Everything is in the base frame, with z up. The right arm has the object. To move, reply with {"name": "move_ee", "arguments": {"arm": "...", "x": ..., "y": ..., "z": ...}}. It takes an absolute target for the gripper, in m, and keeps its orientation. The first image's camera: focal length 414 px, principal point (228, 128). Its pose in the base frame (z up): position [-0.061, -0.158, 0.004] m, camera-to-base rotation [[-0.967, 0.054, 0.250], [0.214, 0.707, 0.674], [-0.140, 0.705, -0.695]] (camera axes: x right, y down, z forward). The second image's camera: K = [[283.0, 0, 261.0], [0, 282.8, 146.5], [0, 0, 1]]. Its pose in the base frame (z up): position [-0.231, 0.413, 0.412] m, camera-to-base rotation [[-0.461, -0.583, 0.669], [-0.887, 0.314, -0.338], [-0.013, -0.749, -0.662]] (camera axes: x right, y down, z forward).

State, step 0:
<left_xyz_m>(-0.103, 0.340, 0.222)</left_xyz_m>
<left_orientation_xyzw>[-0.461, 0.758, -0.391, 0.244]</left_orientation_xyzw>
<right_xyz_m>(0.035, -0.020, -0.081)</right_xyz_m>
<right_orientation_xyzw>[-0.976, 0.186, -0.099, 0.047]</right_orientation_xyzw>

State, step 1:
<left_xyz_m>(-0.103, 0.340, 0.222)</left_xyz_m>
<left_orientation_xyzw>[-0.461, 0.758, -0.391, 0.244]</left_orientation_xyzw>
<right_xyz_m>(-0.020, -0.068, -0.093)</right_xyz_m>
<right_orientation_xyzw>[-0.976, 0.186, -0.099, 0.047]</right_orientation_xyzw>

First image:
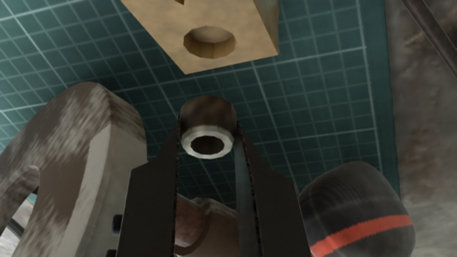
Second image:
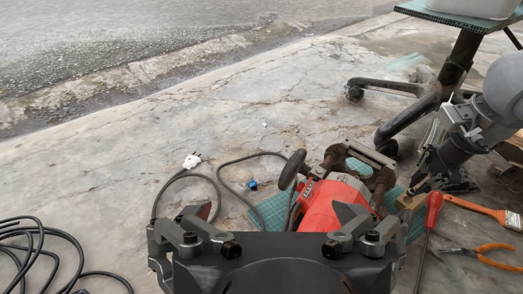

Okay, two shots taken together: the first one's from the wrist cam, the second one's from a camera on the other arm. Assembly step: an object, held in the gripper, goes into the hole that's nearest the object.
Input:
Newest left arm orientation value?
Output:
[-0.461, 0.758, -0.391, 0.244]
